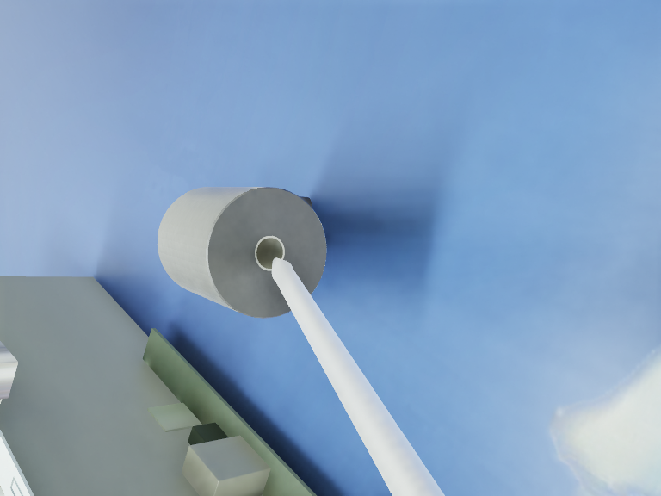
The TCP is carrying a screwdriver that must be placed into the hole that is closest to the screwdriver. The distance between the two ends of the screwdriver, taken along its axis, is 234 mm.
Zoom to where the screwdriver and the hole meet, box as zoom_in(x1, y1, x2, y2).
zoom_in(250, 210, 350, 310)
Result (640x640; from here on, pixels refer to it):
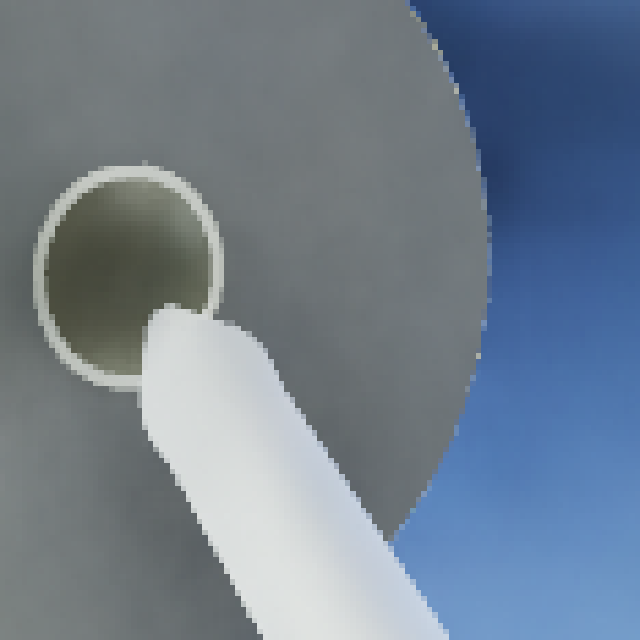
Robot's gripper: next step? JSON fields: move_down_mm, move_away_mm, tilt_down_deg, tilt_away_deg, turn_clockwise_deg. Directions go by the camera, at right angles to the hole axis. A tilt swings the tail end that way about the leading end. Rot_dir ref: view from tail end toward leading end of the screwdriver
{"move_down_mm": -1.8, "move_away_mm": -1.3, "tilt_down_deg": -13, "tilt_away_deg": 14, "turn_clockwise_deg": 0}
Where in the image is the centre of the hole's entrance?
(128, 276)
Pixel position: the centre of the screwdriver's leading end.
(169, 329)
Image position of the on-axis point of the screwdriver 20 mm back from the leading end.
(243, 470)
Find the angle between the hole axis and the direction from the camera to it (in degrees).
25
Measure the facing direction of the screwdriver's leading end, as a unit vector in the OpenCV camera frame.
[-0.22, -0.25, 0.94]
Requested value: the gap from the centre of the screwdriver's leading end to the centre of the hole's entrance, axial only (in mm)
2.4
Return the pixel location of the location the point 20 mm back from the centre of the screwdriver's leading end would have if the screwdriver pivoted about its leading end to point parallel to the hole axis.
(384, 379)
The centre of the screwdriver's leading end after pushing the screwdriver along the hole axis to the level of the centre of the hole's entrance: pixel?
(146, 324)
